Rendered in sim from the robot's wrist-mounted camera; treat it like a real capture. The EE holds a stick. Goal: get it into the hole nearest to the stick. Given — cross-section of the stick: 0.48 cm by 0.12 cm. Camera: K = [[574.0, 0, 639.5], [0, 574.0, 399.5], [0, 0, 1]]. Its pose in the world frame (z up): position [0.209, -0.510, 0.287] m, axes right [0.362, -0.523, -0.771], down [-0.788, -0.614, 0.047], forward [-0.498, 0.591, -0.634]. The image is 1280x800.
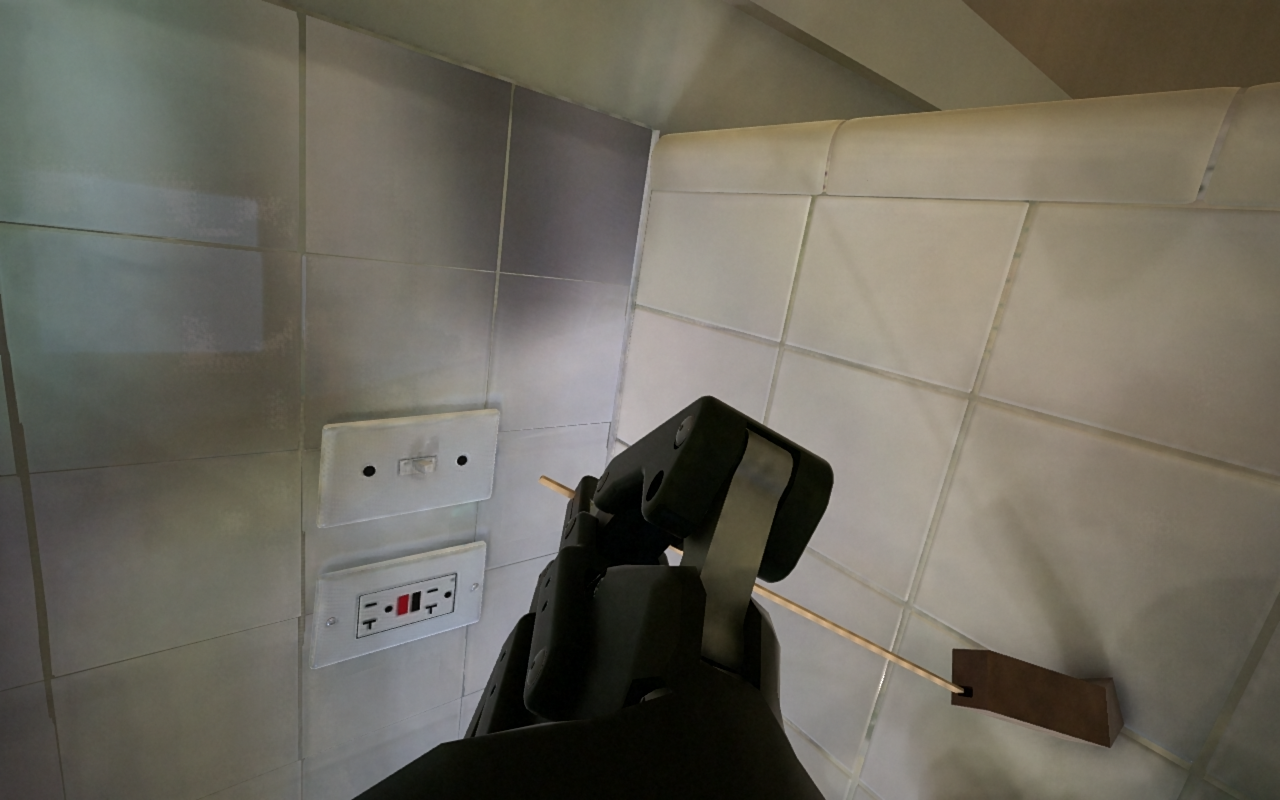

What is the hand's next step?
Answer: Tilt the stick's rear end 8 deg down in the image and 5 deg farther from the camera, pivoting on its leading end. Turn it 8 deg clockwise, as seen from its rear end. Then slide it straight in.

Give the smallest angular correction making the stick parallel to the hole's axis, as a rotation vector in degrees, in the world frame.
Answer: [2, -7, 5]

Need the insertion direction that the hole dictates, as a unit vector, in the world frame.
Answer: [0.00, -0.61, -0.79]

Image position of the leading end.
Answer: (959, 690)

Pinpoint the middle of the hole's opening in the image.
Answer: (965, 691)

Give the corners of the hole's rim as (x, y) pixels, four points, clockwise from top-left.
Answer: (957, 685), (972, 686), (972, 697), (957, 695)

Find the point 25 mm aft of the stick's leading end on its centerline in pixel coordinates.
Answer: (908, 665)

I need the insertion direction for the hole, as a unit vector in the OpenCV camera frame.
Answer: [0.93, 0.34, 0.14]

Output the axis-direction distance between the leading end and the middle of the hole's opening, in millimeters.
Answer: 2.5

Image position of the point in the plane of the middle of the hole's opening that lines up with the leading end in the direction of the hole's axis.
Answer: (965, 692)

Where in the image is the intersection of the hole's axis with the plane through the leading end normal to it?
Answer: (959, 689)
